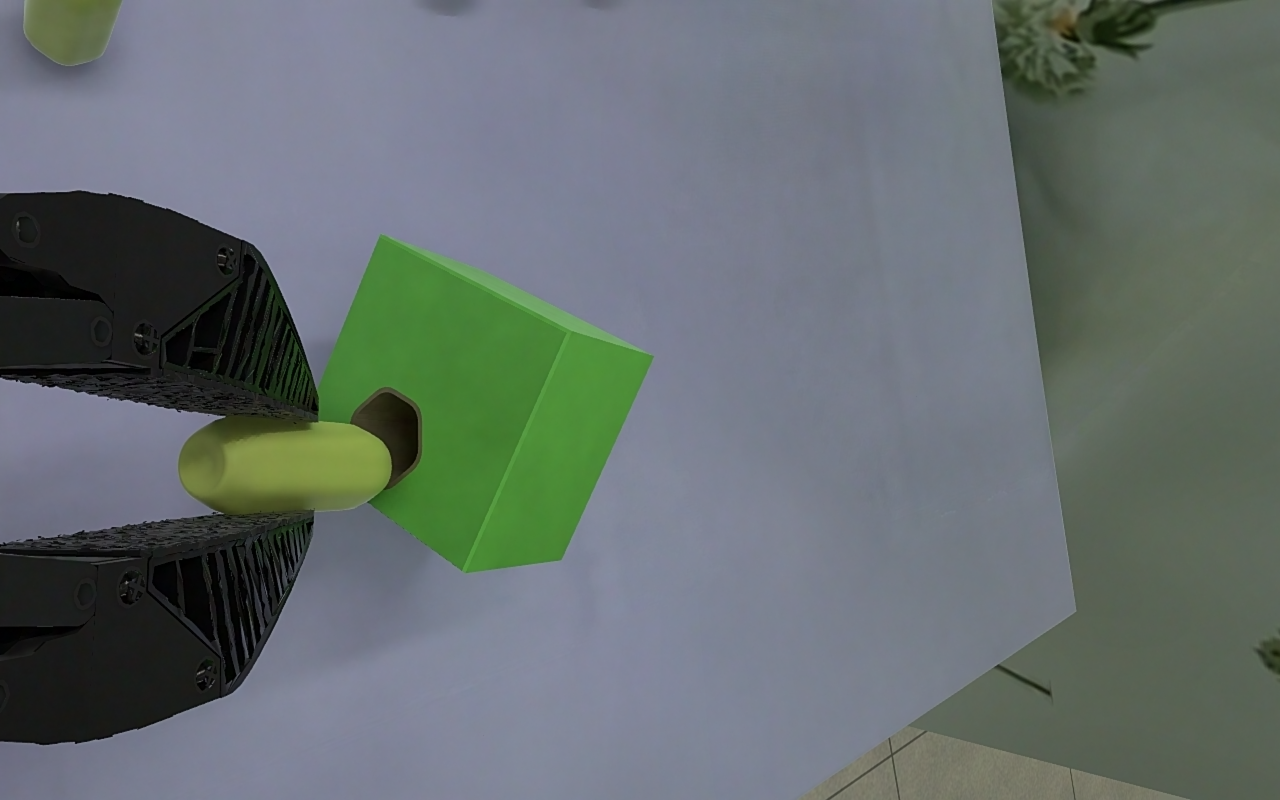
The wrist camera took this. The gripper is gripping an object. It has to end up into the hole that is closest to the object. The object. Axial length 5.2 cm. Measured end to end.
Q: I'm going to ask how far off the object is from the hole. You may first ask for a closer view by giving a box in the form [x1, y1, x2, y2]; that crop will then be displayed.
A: [80, 260, 510, 690]
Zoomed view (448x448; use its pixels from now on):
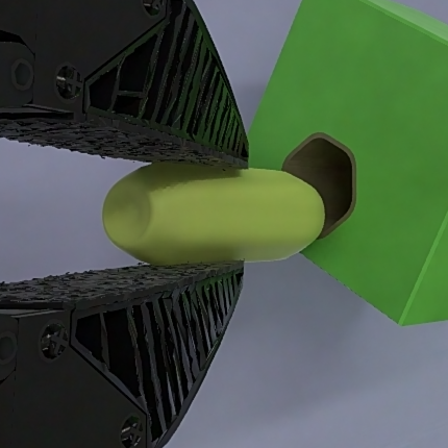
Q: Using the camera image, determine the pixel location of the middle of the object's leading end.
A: (302, 215)
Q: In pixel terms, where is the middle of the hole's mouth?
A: (317, 185)
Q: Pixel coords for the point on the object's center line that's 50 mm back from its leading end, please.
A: (136, 212)
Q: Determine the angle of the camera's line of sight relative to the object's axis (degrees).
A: 37 degrees
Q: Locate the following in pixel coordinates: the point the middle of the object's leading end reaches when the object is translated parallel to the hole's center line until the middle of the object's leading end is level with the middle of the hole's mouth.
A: (307, 215)
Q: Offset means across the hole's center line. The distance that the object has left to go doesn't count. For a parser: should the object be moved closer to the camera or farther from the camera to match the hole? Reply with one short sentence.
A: It should be moved closer to the camera.
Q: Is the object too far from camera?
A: Yes
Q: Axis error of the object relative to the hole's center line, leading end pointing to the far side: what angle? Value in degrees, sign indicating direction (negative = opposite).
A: 7
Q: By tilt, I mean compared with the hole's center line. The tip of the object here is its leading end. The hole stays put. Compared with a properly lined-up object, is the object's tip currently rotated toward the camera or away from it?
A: The tip is rotated 7° away from the camera.
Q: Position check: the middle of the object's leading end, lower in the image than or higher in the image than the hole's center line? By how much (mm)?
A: Lower, 7 mm
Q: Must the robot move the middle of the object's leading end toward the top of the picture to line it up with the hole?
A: Yes
